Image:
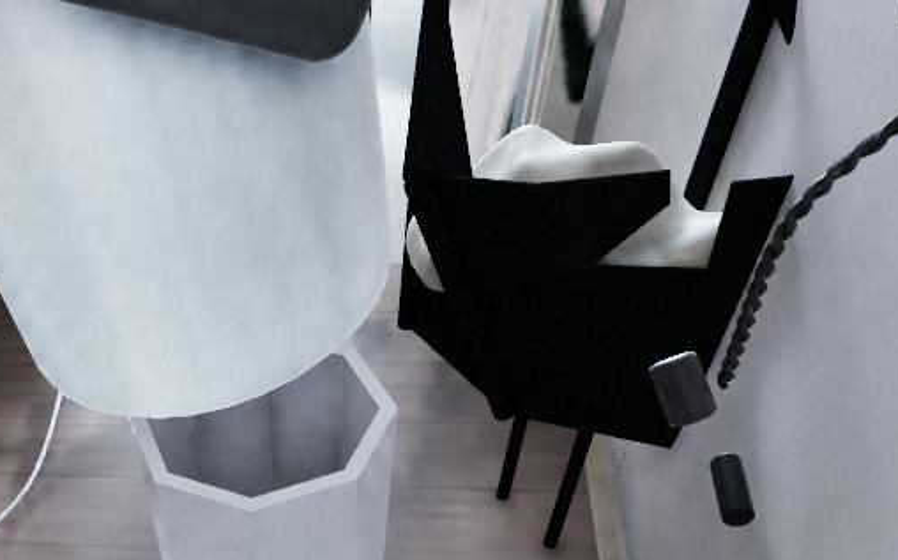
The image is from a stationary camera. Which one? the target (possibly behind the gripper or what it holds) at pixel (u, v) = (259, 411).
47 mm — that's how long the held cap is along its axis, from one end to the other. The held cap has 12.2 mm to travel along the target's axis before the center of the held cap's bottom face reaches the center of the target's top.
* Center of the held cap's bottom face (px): [208, 306]
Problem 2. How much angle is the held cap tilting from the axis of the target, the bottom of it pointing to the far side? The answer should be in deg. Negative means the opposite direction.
-1
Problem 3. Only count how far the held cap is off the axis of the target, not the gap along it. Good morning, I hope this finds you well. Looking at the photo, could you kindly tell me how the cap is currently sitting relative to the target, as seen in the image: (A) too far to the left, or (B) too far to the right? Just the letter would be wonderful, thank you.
A
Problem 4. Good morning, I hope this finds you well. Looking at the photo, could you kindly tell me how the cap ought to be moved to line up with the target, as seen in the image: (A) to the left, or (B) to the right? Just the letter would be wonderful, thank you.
B
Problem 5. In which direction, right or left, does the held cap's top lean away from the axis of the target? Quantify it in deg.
Left, 9°
